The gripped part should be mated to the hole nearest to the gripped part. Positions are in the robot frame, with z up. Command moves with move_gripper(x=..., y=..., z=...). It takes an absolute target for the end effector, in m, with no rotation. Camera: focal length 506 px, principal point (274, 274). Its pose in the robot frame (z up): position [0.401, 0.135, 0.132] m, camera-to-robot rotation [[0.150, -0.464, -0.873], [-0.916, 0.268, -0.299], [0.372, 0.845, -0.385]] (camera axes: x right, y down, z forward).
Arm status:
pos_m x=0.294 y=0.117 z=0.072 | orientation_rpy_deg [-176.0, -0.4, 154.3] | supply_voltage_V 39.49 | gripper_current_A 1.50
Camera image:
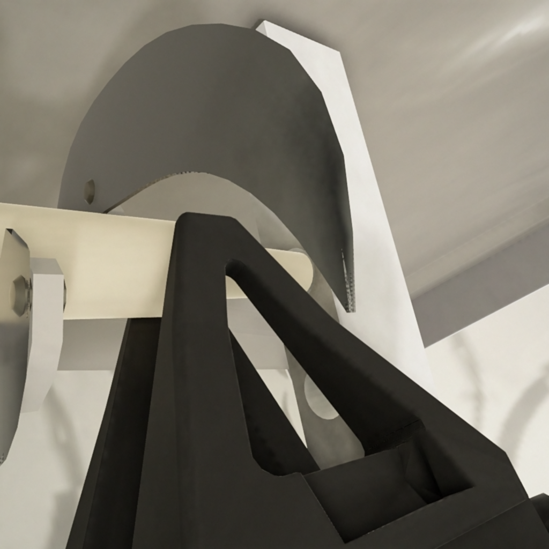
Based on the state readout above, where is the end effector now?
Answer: x=0.294 y=0.117 z=0.072
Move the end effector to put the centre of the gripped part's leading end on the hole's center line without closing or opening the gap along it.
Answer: move_gripper(x=0.291, y=0.119, z=0.070)
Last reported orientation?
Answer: [-176.0, -0.4, 154.3]
